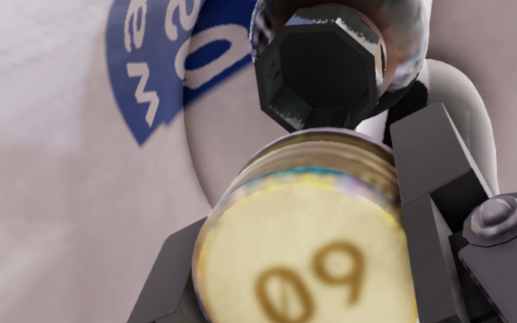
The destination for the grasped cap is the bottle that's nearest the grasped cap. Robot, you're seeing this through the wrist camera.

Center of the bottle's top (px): (316, 83)
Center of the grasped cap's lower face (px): (327, 222)
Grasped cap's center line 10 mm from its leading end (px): (318, 255)
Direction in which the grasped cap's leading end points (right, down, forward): [0.09, -0.28, 0.95]
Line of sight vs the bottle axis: 20°
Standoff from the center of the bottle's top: 31 mm
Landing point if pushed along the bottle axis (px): (352, 134)
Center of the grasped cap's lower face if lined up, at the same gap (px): (278, 158)

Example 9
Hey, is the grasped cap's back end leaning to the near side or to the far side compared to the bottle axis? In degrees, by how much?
Near side, 7°

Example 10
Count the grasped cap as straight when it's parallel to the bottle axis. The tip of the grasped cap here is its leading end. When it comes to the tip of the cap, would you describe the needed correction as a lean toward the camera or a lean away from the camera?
Toward

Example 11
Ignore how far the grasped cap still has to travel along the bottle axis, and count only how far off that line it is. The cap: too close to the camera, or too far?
Too far

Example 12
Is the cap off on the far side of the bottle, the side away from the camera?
Yes
